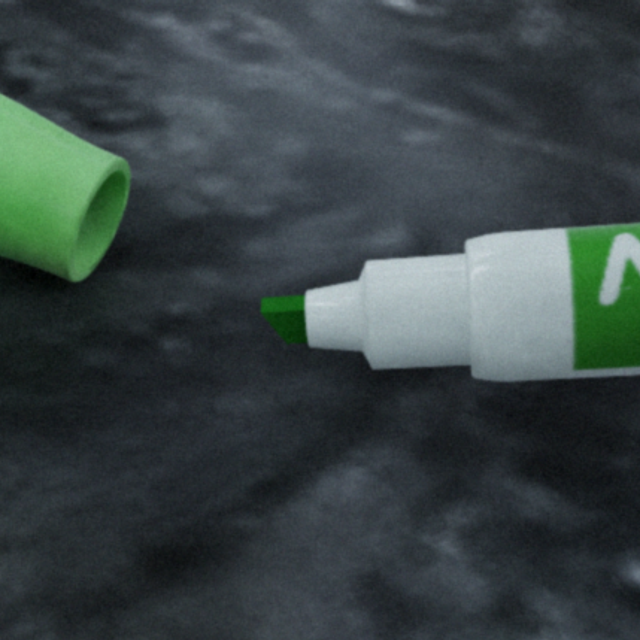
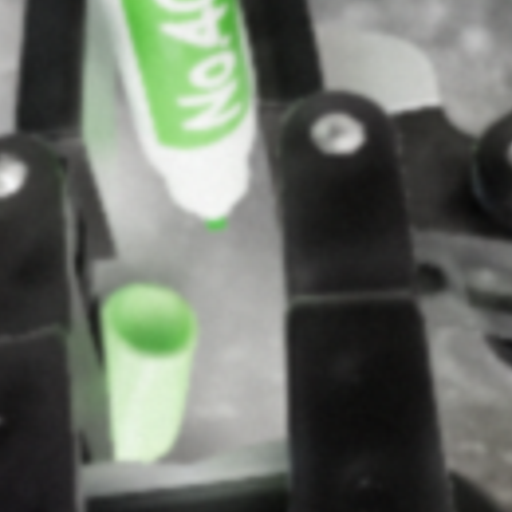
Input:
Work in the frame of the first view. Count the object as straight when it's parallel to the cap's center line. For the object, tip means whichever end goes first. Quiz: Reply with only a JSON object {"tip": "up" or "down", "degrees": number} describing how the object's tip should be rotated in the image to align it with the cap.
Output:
{"tip": "up", "degrees": 26.6}

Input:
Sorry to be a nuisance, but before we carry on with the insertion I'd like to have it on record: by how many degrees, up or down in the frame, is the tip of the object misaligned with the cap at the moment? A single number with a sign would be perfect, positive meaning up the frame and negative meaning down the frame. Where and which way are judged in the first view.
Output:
-26.6°

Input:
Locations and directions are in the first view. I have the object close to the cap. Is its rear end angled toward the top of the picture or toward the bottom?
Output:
Top

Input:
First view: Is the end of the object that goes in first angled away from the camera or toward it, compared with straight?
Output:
toward

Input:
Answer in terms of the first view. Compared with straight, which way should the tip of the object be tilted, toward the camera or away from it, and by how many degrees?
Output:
Away from the camera, 4.8°

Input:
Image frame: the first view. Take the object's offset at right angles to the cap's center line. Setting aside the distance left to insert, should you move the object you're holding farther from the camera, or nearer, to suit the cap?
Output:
Farther

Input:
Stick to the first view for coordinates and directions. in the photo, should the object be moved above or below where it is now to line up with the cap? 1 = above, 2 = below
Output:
1

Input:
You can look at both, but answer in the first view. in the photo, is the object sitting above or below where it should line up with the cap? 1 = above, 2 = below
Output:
2
